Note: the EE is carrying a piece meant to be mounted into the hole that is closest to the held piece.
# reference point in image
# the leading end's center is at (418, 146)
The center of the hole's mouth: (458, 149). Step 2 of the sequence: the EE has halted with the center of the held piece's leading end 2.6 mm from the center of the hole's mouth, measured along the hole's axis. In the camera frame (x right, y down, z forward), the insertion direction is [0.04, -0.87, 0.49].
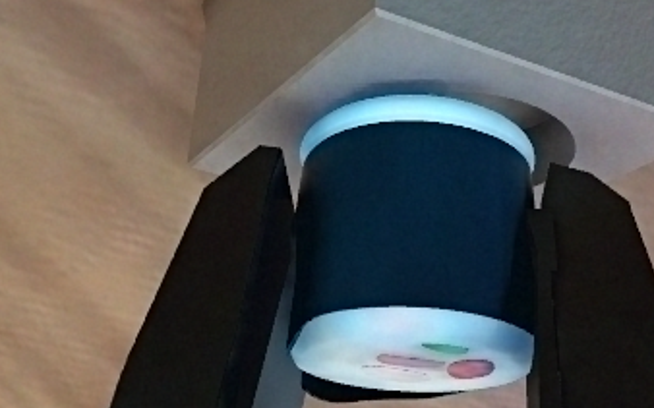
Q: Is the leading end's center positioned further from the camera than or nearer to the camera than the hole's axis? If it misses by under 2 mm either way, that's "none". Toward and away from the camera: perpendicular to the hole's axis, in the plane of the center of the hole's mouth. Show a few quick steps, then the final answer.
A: Leading end at (418, 146), hole at (458, 149)
Gap along the axis ≈ 2.6 mm
Pushed straight in, it lands at (418, 129)
Its miss has a component of 19.4 px nearer to the camera
Scale that way ≈ 2.98 px/mm
Offset = 19.4 / 2.98 = 6.5 mm
Final answer: Nearer
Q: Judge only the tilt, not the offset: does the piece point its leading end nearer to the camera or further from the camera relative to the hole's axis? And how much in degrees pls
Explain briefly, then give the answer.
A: If it were straight, the piece would be seen about 66° from end-on
It's seen about 66° from end-on
Its tail end leans 66 - 66 = 0°
Final answer: 0°
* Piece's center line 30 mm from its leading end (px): (412, 368)
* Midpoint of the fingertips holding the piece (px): (415, 208)
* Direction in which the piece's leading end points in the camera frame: [0.04, -0.87, 0.49]
